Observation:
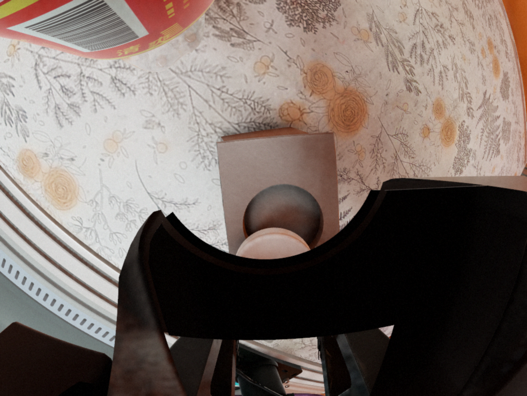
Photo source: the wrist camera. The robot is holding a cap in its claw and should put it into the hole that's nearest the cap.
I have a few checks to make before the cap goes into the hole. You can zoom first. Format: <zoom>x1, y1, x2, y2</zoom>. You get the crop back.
<zoom>130, 136, 390, 396</zoom>
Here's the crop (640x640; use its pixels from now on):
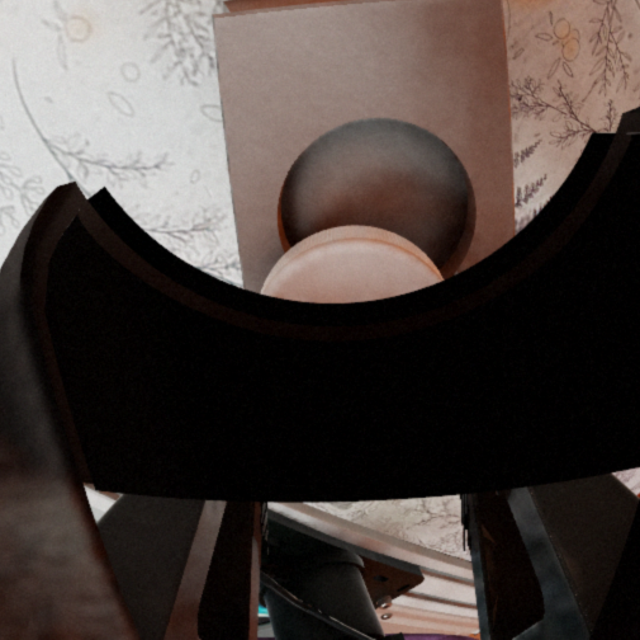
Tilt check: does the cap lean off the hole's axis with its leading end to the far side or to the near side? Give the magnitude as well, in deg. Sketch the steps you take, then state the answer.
If it were straight, the cap would be seen about 25° from end-on
It's seen about 16° from end-on
Its back end leans 25 - 16 = 9° to the near side, so its leading end points to the far side
Final answer: far side, 9°
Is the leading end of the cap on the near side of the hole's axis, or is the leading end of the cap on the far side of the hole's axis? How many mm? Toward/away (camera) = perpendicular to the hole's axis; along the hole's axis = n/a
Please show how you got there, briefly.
Leading end at (354, 321), hole at (377, 218)
Gap along the axis ≈ 10.1 mm
Pushed straight in, it lands at (353, 302)
Its miss has a component of 79.7 px to the far side
Scale that way ≈ 4.43 px/mm
Offset = 79.7 / 4.43 = 18.0 mm
Final answer: far side, 18.0 mm
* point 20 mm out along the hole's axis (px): (385, 247)
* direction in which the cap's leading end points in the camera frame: [0.02, -0.01, 1.00]
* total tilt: 8°
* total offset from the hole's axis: 19.5 mm
